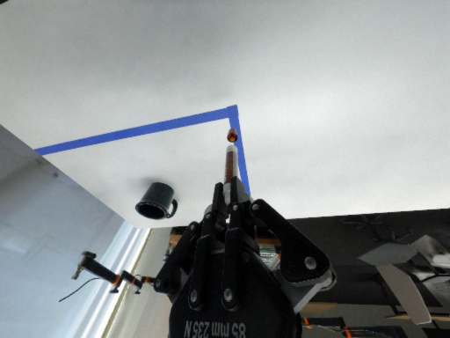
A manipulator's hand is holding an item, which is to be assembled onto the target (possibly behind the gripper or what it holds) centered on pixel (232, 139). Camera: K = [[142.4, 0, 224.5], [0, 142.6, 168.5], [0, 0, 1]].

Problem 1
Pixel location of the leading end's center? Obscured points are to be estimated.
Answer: [231, 149]
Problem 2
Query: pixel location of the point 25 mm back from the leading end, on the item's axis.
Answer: [231, 158]
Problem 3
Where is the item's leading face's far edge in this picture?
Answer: [231, 154]
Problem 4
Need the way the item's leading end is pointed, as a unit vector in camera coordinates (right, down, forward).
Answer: [0.05, -0.65, 0.76]
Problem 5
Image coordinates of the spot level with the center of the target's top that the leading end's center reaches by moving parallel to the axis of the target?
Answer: [232, 140]
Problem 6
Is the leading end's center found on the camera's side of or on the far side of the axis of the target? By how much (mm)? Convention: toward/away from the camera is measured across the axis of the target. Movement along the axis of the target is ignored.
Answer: 1.9 mm to the far side
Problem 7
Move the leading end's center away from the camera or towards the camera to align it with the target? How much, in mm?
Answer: 1.9 mm towards
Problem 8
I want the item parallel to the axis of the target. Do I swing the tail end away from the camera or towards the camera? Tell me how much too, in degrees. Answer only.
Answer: 1° away
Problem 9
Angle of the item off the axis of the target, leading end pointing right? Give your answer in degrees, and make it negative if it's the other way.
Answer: 0
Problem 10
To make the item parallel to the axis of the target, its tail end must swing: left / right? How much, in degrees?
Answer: 0°
